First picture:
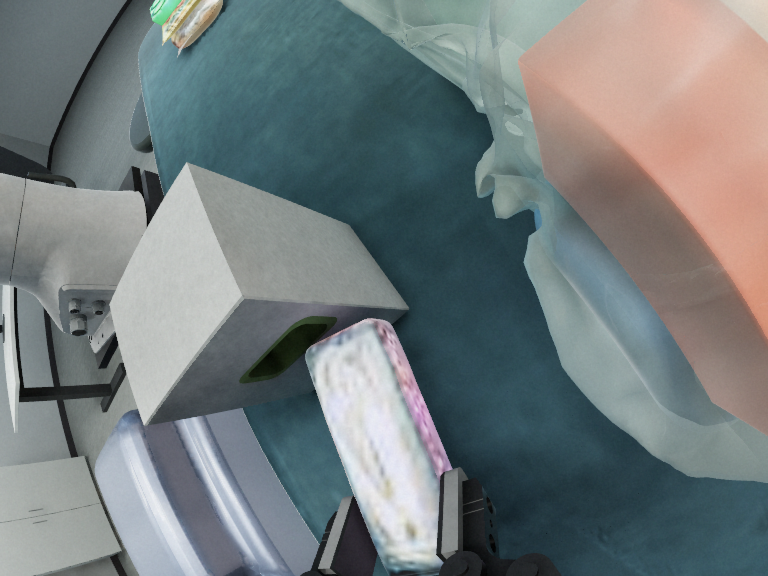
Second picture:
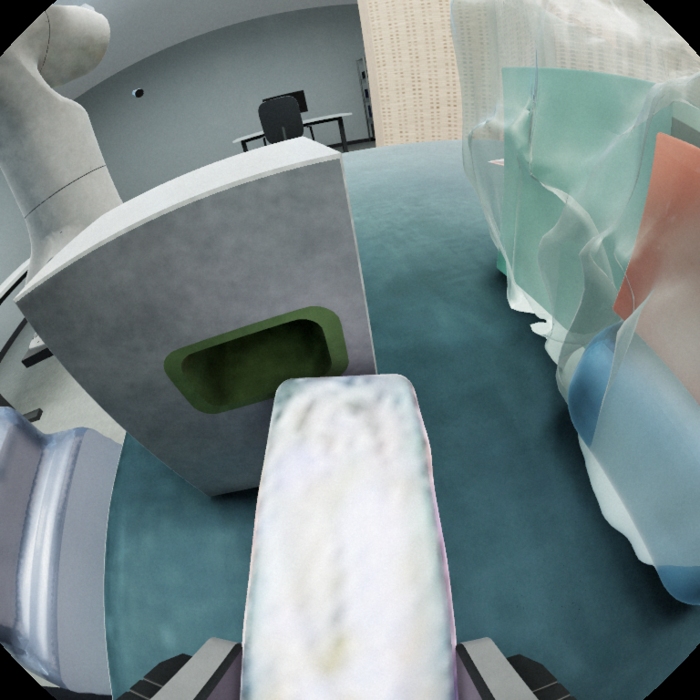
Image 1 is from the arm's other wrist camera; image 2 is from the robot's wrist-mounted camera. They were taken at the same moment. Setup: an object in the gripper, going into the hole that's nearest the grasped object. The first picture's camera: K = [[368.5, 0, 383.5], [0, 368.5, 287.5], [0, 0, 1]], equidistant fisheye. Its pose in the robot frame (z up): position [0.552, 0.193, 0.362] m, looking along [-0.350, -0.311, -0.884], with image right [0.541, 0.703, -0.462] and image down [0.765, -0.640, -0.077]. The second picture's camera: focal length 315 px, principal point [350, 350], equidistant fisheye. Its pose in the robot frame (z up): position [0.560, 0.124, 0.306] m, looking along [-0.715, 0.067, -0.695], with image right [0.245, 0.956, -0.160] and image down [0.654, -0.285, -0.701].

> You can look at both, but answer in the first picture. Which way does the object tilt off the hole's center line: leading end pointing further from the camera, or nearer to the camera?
nearer
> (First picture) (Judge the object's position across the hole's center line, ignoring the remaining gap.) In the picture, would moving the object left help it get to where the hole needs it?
Yes
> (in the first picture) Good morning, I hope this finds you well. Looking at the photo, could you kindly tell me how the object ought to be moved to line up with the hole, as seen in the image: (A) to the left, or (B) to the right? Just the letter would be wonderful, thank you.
A
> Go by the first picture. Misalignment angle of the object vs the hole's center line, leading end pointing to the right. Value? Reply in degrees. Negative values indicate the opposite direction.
11
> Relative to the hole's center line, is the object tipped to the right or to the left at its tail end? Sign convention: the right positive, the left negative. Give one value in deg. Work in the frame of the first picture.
-11
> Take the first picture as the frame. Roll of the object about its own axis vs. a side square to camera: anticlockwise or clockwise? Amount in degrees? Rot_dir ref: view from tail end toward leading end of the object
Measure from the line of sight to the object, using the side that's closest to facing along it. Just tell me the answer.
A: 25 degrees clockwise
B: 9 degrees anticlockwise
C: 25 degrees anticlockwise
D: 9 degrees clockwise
C
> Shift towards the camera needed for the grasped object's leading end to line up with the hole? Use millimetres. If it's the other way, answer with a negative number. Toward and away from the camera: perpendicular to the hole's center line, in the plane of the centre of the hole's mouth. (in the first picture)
-0.2
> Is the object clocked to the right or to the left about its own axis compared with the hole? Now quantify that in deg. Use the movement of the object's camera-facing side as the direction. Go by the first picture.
right, 7 degrees
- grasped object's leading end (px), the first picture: [345, 332]
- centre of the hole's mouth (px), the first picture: [287, 351]
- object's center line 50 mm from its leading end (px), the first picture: [390, 451]
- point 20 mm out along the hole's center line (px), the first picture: [311, 394]
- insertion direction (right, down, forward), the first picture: [-0.54, -0.76, 0.35]
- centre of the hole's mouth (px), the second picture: [257, 367]
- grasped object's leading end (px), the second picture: [346, 392]
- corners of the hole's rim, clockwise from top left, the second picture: [173, 359], [318, 313], [335, 373], [211, 409]
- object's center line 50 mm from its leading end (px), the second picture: [349, 590]
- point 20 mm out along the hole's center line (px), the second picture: [261, 432]
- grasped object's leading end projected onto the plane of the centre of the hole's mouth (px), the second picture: [341, 378]
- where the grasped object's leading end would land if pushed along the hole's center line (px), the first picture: [338, 321]
